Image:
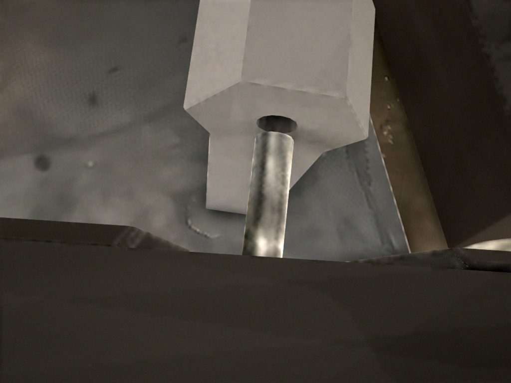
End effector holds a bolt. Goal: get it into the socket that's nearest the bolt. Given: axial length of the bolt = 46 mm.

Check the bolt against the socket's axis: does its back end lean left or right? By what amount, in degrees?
0°
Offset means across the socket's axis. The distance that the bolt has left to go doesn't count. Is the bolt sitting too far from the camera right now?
Yes
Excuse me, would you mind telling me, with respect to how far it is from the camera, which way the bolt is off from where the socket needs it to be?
Too far from the camera
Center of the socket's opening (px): [277, 124]
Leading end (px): [274, 137]
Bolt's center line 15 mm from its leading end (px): [267, 208]
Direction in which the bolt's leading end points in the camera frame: [0.11, -0.96, 0.25]
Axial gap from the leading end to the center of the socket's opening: 2.5 mm
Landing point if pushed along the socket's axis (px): [275, 126]
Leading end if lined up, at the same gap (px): [275, 135]
